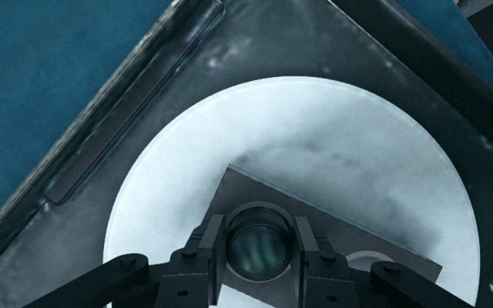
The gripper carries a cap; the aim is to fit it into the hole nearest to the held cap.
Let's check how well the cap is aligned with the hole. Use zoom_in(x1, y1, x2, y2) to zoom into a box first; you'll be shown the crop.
zoom_in(200, 168, 340, 308)
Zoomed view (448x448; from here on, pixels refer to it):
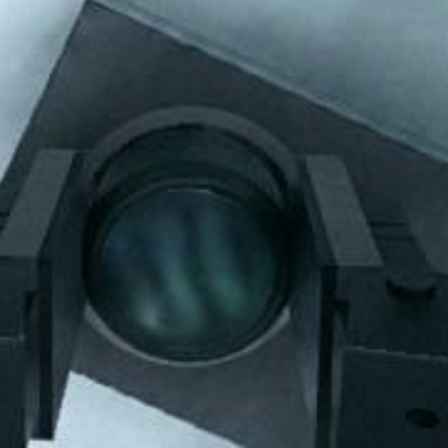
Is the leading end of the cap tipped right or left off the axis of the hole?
Right
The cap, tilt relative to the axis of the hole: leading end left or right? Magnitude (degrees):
Right, 6°
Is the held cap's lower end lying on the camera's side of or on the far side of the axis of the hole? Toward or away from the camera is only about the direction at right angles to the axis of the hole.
Camera's side
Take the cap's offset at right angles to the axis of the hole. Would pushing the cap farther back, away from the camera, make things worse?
No
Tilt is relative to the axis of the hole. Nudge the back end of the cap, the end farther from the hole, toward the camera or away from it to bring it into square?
Toward the camera
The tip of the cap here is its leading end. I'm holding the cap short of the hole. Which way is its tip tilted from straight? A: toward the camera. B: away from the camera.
A
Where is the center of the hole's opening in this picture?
[189, 236]
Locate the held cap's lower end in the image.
[188, 221]
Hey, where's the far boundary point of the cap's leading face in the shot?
[209, 310]
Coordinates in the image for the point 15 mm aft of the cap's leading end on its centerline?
[187, 268]
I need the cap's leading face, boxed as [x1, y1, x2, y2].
[91, 129, 286, 311]
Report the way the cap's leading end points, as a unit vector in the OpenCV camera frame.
[0.05, -0.17, 0.98]
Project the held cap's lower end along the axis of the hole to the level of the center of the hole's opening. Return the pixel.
[187, 215]
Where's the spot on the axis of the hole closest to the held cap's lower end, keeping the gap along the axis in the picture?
[191, 243]
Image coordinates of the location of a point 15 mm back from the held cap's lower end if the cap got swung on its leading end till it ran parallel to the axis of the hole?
[195, 252]
